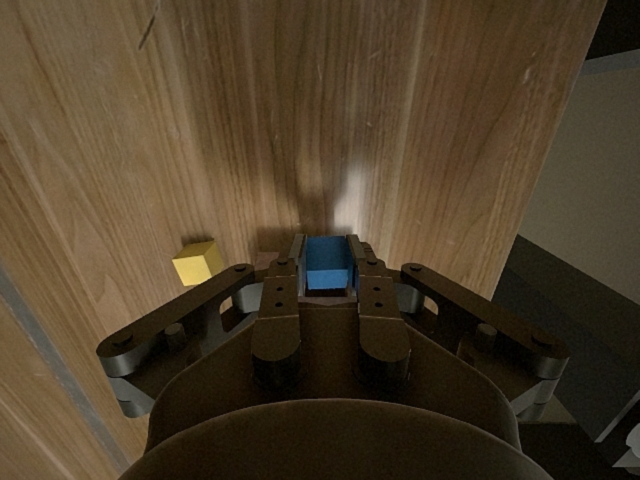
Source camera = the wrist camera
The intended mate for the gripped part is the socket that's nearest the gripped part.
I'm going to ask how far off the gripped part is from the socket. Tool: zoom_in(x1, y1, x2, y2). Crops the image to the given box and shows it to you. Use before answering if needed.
zoom_in(270, 210, 370, 310)
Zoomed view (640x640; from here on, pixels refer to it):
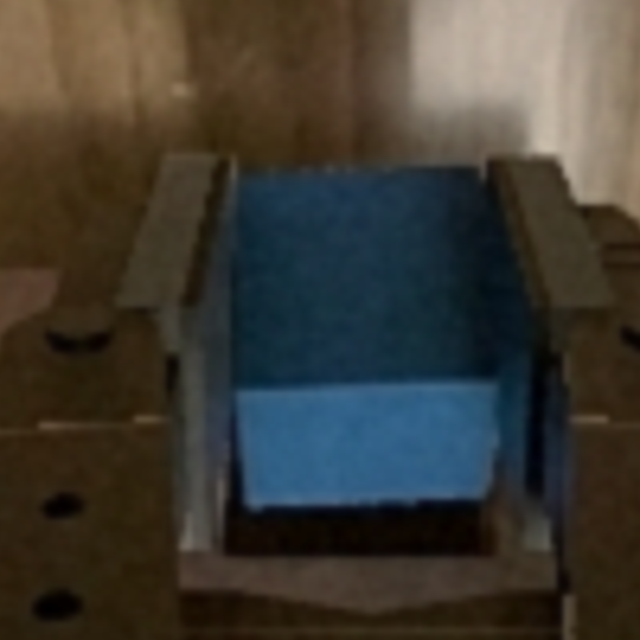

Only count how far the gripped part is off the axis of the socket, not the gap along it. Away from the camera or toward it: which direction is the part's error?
Away from the camera.

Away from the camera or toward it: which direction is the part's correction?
Toward the camera.

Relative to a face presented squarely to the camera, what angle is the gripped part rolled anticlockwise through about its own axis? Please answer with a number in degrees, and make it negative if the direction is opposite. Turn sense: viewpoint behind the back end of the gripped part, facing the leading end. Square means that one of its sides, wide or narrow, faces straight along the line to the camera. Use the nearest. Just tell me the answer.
4

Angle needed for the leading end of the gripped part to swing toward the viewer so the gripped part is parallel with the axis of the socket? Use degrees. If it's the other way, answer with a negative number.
5

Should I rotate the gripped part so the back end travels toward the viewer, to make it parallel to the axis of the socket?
no
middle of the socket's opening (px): [353, 435]
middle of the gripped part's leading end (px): [360, 396]
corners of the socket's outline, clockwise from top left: [224, 325], [479, 325], [498, 557], [212, 557]
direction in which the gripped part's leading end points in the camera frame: [0.01, 0.58, 0.82]
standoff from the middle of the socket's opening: 3 mm
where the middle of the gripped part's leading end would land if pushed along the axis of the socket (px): [360, 411]
